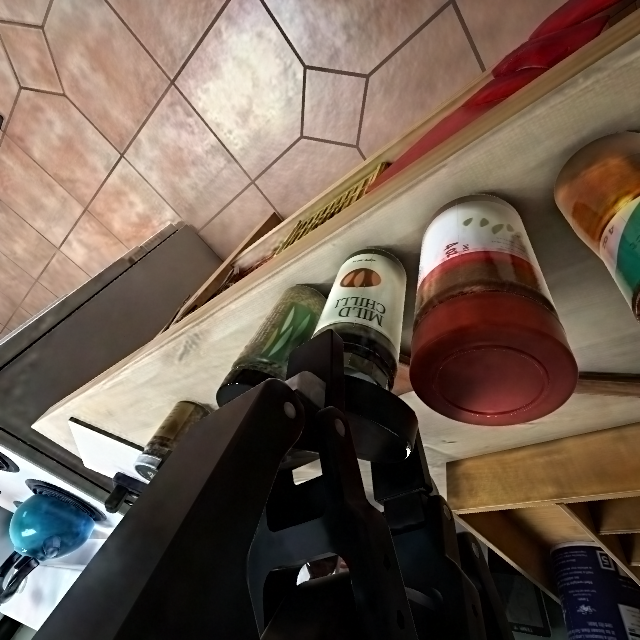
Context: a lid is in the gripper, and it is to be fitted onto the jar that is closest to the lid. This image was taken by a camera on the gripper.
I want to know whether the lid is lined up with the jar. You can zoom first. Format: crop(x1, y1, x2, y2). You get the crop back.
crop(260, 190, 500, 430)
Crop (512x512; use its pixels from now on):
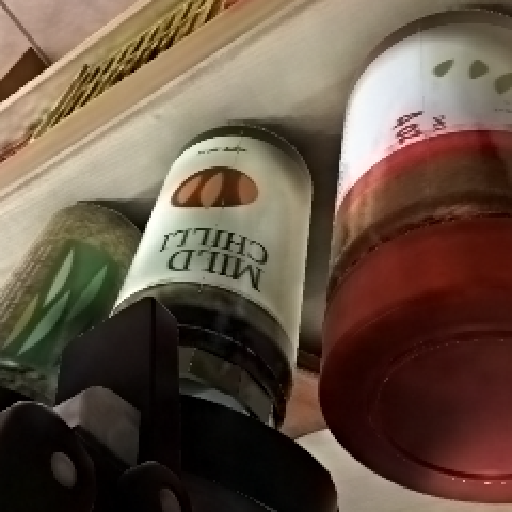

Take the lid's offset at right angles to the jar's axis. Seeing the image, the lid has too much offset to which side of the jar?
The right

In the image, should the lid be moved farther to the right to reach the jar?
No

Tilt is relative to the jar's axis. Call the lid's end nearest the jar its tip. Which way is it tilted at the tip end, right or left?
right

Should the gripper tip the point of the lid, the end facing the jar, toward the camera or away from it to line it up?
Away from it

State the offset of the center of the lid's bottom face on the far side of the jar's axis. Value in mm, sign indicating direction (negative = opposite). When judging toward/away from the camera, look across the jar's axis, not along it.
-22.7

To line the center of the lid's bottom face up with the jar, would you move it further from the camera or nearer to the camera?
Further
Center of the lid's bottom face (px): [201, 463]
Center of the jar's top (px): [176, 436]
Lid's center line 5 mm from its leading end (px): [194, 488]
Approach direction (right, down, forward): [0.25, -0.62, 0.74]
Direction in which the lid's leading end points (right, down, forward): [0.34, -0.74, 0.57]
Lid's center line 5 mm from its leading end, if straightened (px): [197, 486]
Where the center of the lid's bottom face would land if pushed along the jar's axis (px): [220, 378]
